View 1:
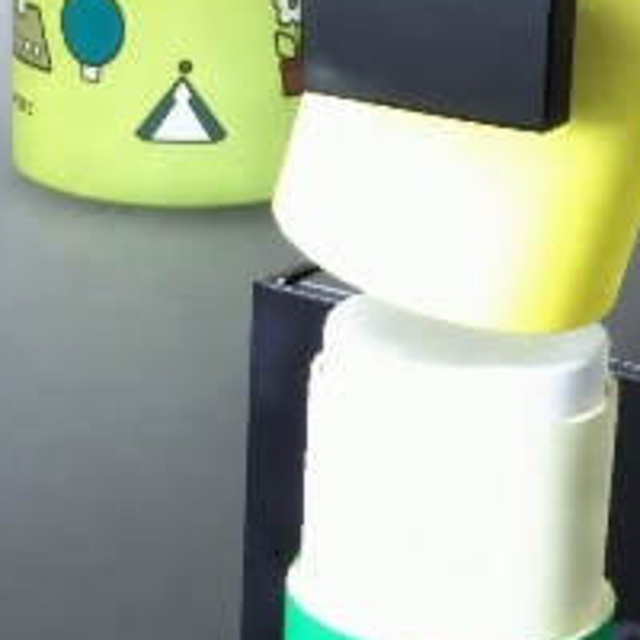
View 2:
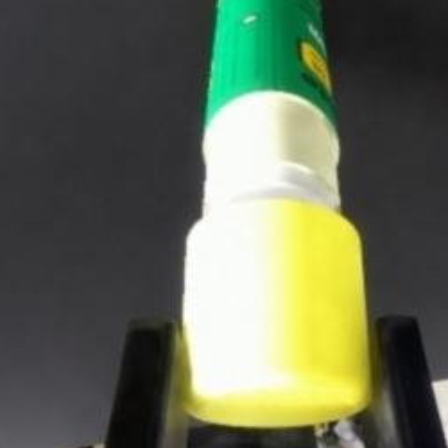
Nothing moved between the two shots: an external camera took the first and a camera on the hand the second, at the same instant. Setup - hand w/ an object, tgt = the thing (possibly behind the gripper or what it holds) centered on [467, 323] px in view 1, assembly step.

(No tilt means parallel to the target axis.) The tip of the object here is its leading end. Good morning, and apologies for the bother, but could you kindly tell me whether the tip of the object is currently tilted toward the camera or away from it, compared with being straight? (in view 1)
Away
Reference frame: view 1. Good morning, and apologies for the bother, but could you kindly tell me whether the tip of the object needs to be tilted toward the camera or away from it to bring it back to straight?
Toward
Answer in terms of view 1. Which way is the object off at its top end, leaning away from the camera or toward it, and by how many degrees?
Toward the camera, 6°
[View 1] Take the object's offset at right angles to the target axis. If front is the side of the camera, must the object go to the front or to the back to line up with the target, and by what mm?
To the front, 1.3 mm.
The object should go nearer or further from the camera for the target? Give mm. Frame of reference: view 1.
Nearer, 1.3 mm.
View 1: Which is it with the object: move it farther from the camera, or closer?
Move it closer to the camera, 1.3 mm.
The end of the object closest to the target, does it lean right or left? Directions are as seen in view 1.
It leans left.
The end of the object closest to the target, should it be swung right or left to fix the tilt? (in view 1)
It should be swung right.
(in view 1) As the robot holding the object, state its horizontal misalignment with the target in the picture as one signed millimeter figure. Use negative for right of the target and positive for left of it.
+2.4 mm
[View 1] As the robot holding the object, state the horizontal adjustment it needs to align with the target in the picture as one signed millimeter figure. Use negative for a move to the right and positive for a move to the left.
-2.4 mm
